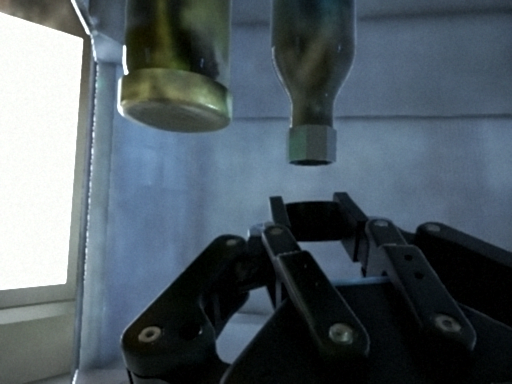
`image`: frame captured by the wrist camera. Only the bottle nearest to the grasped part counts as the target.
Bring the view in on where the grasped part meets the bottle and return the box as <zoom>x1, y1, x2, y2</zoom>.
<zoom>230, 140, 370, 280</zoom>
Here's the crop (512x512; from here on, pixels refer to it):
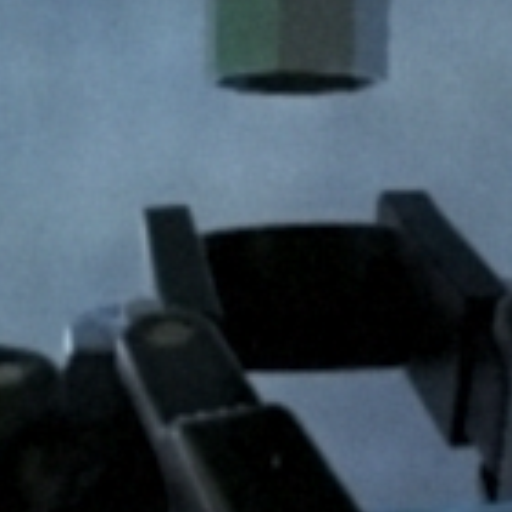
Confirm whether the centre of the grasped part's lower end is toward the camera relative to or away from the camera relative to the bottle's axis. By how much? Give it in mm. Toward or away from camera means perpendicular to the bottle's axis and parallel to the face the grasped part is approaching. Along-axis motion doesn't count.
Hard to tell from this view: probably between 1 mm away and 16 mm away. A closer look or another angle would help.
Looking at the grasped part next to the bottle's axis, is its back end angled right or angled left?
right
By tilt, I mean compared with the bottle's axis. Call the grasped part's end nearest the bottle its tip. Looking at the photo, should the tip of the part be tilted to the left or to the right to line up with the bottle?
To the right.
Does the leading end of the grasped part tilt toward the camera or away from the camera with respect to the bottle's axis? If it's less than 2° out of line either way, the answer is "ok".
away
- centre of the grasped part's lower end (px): [293, 232]
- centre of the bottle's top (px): [293, 83]
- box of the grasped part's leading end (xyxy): [188, 221, 402, 241]
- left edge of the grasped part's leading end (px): [187, 237]
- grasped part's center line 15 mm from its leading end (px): [299, 335]
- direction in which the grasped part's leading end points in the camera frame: [-0.03, -0.99, 0.13]
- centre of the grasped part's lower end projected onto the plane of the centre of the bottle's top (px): [295, 92]
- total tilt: 5°
